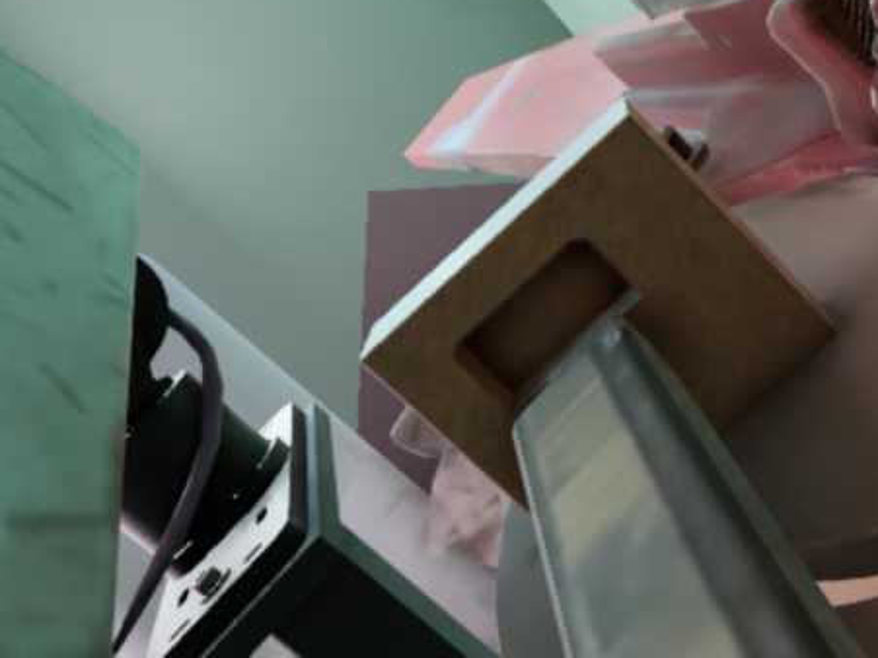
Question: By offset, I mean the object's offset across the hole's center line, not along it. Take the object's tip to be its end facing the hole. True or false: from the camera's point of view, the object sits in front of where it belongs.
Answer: False
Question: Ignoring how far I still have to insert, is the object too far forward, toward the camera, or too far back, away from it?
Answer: It's too far back.
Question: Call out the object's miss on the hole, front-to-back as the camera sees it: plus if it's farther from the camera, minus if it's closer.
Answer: +15 mm
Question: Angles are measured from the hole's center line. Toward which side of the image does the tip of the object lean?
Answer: Left
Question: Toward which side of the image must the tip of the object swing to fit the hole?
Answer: Right
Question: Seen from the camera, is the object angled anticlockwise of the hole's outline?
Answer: Yes
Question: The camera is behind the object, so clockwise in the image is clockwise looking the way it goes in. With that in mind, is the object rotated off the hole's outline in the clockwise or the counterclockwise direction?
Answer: It's rotated off in the counterclockwise direction.
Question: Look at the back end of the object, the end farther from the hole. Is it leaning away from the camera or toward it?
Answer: Toward it
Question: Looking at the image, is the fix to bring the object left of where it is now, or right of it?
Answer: The fix is to bring it left.
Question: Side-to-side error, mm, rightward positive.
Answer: 9 mm
